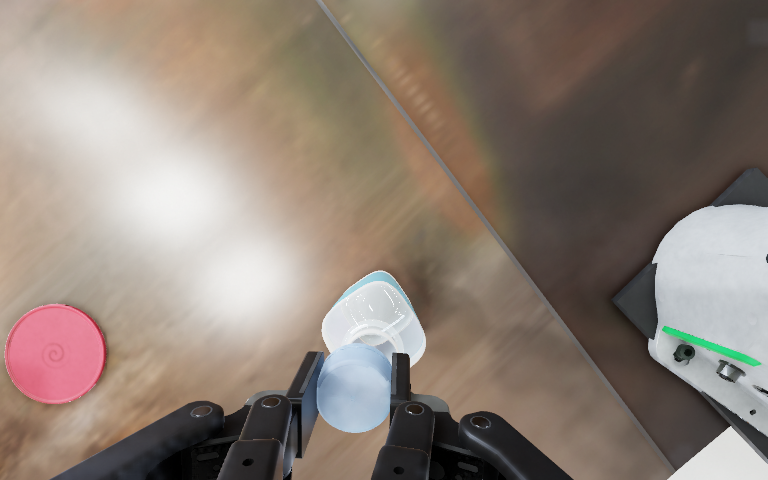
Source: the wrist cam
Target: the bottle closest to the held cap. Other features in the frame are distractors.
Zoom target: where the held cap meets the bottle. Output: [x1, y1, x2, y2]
[290, 300, 420, 430]
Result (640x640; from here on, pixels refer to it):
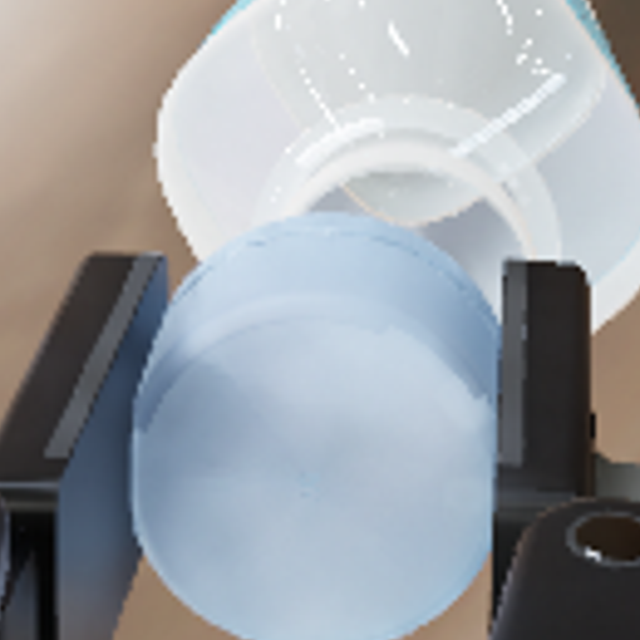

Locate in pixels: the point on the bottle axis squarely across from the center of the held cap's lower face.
(392, 363)

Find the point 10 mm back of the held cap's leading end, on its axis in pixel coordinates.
(320, 443)

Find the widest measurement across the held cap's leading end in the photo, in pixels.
362

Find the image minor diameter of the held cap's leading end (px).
336

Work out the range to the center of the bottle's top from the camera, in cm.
18.8 cm

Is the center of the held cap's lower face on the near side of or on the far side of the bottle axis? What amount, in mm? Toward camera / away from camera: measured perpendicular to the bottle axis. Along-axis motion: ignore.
2 mm to the far side

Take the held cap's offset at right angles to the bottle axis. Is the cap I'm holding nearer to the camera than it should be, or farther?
It's farther than it should be.

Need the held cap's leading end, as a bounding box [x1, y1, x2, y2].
[153, 210, 512, 548]

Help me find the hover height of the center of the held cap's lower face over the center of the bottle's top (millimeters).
17

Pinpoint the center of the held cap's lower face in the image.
(332, 381)

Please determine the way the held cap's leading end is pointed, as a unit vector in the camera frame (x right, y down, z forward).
[0.03, -0.15, 0.99]

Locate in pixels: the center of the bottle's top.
(399, 302)

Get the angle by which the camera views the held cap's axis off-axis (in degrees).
29

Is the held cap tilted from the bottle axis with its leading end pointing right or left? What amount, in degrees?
0°

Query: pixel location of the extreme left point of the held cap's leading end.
(153, 354)

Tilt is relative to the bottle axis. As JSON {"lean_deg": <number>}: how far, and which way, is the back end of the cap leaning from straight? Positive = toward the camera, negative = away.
{"lean_deg": -9}

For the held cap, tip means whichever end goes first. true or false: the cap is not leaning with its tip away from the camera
true

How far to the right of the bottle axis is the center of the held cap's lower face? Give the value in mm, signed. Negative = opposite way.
-5

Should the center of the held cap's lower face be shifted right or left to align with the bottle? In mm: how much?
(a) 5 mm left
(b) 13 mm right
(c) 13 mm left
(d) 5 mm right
d

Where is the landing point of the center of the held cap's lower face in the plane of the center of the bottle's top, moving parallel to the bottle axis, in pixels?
(344, 318)
